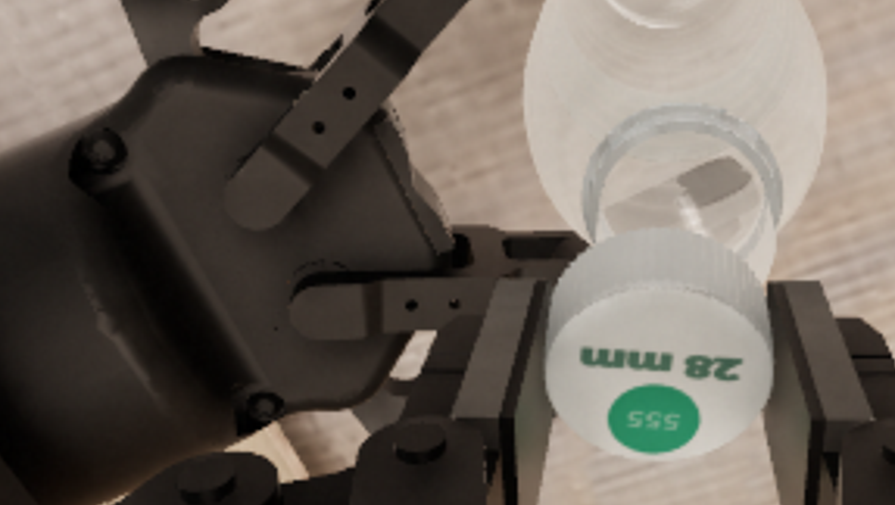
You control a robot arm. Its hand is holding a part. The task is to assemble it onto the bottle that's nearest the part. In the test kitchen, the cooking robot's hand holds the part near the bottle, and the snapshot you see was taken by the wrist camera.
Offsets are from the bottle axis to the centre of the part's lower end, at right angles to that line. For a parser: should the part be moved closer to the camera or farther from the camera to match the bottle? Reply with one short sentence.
It should be moved closer to the camera.
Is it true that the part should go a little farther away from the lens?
No
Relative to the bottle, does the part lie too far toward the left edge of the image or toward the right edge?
It lies too far toward the left edge.
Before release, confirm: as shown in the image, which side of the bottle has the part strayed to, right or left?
Left
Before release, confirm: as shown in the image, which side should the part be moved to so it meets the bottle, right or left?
Right
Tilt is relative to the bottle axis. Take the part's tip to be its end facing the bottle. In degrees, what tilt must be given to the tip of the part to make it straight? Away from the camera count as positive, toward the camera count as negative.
+7°
